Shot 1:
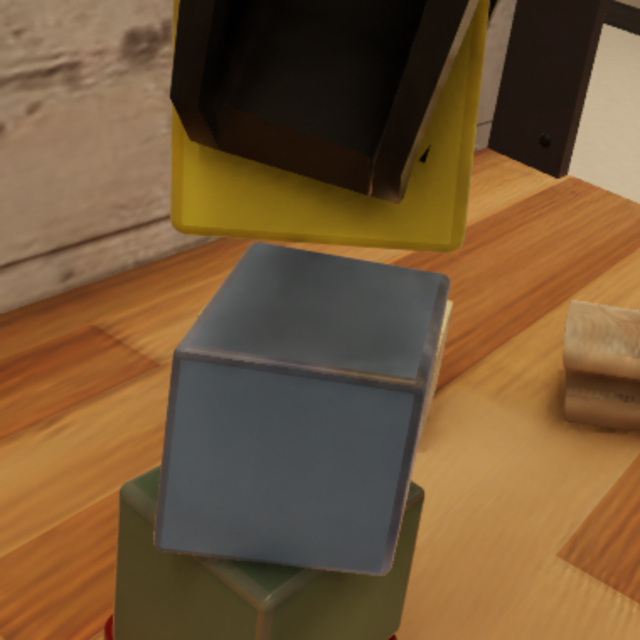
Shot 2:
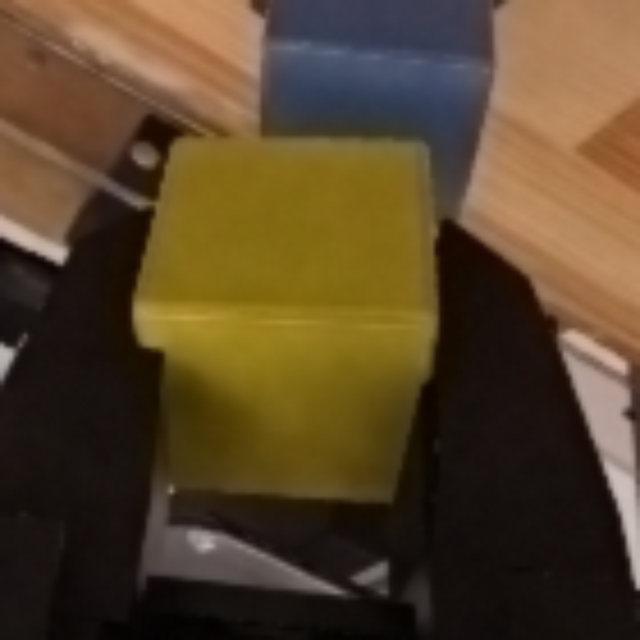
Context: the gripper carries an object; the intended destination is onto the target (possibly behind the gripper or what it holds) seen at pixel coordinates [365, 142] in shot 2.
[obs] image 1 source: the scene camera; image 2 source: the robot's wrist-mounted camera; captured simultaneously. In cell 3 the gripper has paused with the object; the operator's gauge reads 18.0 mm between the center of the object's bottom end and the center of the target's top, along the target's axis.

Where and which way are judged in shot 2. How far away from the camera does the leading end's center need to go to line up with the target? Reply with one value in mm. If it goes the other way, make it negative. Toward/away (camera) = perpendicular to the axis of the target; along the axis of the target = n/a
-0.5
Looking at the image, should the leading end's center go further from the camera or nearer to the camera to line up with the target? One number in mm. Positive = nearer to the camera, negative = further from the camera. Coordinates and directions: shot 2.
0.5
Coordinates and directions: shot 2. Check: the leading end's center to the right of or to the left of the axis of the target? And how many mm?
6.0 mm left
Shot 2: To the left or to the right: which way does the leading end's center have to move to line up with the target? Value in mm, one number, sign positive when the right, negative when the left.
6.0
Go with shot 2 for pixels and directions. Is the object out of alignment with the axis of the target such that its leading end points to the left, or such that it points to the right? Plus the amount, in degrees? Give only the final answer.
3.8 degrees left
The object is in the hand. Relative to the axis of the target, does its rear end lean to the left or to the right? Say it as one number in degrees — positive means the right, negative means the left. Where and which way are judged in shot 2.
3.8
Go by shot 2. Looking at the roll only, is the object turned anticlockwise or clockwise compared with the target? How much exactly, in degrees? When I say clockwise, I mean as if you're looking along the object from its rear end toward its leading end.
4.4 degrees anticlockwise
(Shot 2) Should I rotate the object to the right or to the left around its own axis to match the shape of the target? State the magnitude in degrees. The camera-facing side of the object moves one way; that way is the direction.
4.4 degrees right
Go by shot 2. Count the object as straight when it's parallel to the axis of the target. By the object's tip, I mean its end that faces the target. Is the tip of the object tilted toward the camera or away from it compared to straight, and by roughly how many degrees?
Away from the camera, 5.1°
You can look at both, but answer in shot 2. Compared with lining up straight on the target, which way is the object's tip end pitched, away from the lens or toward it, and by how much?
Away from the lens, 5.1°
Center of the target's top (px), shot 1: (330, 305)
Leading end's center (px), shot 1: (338, 201)
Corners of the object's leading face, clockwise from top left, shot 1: (236, 154), (464, 174), (462, 258), (166, 237)
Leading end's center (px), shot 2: (300, 231)
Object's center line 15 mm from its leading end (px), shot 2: (290, 318)
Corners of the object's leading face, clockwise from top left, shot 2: (172, 130), (429, 134), (414, 321), (194, 311)
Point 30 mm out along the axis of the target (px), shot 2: (337, 312)
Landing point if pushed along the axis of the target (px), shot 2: (320, 137)
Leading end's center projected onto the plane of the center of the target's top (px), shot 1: (320, 329)
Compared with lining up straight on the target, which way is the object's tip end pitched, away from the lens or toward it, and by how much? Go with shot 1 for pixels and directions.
Toward the lens, 4.8°
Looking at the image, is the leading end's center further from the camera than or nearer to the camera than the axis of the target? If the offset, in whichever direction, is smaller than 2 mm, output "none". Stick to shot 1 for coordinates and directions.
Nearer
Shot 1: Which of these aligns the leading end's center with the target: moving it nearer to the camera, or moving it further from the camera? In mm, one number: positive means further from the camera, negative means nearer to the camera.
6.0
